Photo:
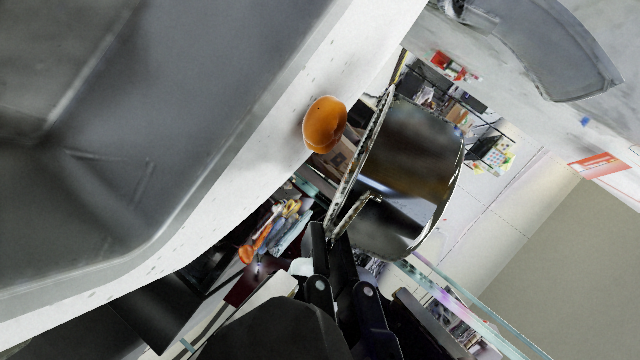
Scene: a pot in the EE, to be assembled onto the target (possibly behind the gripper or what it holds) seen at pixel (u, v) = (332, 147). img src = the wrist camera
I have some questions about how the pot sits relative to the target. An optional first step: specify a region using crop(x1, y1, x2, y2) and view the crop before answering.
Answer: crop(240, 70, 450, 280)
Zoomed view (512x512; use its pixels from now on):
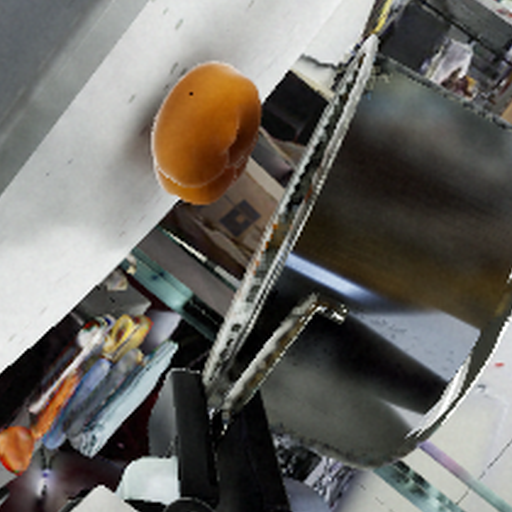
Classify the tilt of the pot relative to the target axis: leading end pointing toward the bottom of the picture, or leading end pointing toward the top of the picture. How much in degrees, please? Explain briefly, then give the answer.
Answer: Leading end at (275, 227)
50 mm back along its center line: (415, 293)
If it were straight, that would be at (399, 324)
The difference has a component of 34.9 px toward the top of the picture
At about 3.15 px/mm, that's 34.9 / 3.15 = 11.1 mm
Its tail end leans asin(11.1 / 50) = 13° that way, so its leading end points toward the bottom of the picture
So: 13 degrees down
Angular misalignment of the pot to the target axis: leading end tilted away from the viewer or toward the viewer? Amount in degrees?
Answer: 7 degrees toward
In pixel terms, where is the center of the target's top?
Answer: (224, 188)
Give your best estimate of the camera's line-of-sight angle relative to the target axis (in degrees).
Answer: 80
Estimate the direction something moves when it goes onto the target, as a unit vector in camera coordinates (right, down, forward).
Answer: [-0.77, -0.62, 0.13]
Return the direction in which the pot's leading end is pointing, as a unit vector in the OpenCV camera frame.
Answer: [-0.90, -0.43, 0.03]
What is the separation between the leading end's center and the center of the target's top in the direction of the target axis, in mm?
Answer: 19.8
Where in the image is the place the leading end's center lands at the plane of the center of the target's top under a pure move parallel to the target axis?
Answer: (228, 191)
